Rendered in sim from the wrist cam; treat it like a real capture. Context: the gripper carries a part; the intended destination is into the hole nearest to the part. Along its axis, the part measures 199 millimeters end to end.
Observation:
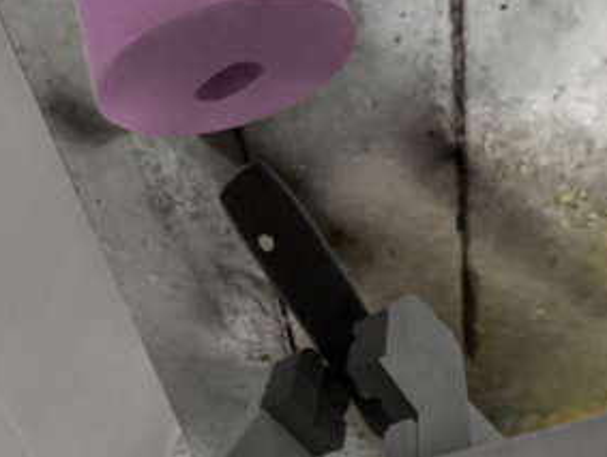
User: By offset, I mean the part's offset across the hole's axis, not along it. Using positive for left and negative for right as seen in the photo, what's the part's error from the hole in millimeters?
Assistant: +4 mm
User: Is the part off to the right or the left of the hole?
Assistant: It's off to the left.
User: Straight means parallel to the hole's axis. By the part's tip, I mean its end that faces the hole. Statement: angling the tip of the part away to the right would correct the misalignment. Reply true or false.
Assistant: true
